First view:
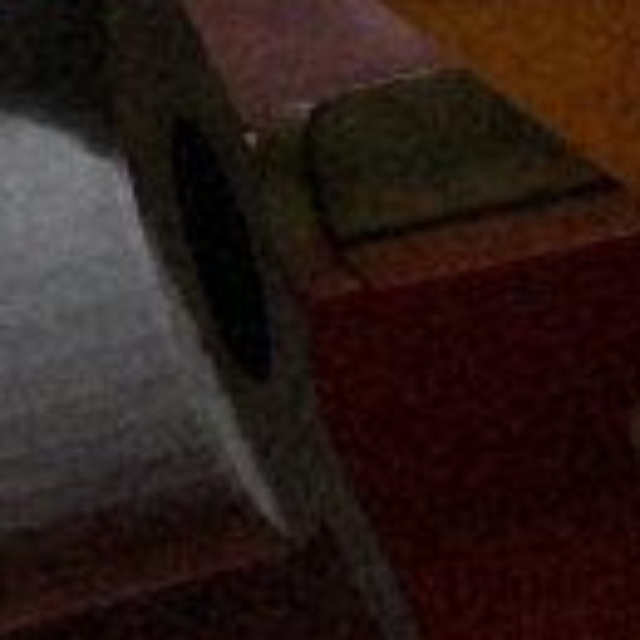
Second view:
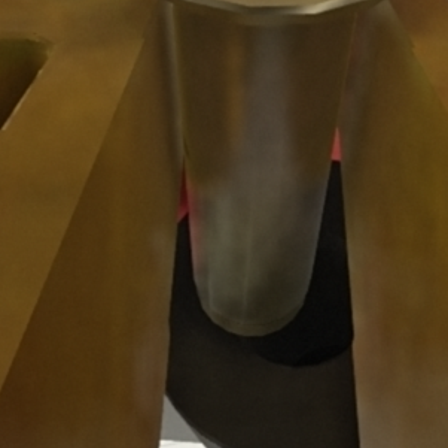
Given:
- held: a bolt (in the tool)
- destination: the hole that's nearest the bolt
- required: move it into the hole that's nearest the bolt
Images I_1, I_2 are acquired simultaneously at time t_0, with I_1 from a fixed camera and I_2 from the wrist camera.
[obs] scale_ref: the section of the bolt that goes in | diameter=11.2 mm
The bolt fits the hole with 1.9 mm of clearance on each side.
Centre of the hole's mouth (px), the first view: [222, 250]
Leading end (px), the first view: [292, 204]
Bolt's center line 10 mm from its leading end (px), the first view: [466, 165]
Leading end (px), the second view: [251, 285]
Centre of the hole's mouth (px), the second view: [299, 293]
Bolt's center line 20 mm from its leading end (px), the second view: [256, 184]
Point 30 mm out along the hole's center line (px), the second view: [245, 128]
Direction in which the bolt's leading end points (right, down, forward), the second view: [-0.02, 0.58, 0.81]
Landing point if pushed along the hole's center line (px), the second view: [257, 299]
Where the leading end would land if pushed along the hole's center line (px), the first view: [230, 220]
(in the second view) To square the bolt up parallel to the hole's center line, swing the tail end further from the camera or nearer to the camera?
Further
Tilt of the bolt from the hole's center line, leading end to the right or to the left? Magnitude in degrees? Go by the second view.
10.5° left
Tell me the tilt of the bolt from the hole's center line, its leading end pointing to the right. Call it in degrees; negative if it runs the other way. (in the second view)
-10.5
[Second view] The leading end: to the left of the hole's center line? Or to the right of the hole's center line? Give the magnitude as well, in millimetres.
4 mm left
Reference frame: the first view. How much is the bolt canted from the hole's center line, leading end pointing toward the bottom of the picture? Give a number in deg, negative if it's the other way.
-2.0
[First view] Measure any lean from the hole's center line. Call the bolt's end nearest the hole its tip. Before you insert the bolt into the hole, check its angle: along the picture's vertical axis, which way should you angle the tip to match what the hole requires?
Down
